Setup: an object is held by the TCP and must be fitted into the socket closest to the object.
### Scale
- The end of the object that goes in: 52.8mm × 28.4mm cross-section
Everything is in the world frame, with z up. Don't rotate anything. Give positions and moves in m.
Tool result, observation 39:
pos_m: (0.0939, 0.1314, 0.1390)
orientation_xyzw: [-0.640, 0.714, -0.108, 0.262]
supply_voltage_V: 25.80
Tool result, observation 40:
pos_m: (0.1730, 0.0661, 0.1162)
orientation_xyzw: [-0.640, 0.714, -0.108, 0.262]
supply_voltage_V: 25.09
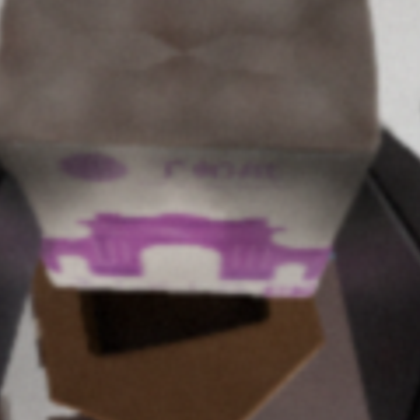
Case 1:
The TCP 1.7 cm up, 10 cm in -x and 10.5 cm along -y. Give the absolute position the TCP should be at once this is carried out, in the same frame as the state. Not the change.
(0.0730, -0.0389, 0.1332)

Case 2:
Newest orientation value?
[-0.640, 0.714, -0.108, 0.262]

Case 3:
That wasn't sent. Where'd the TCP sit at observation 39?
(0.0939, 0.1314, 0.1390)

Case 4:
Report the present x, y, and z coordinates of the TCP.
(0.1730, 0.0661, 0.1162)
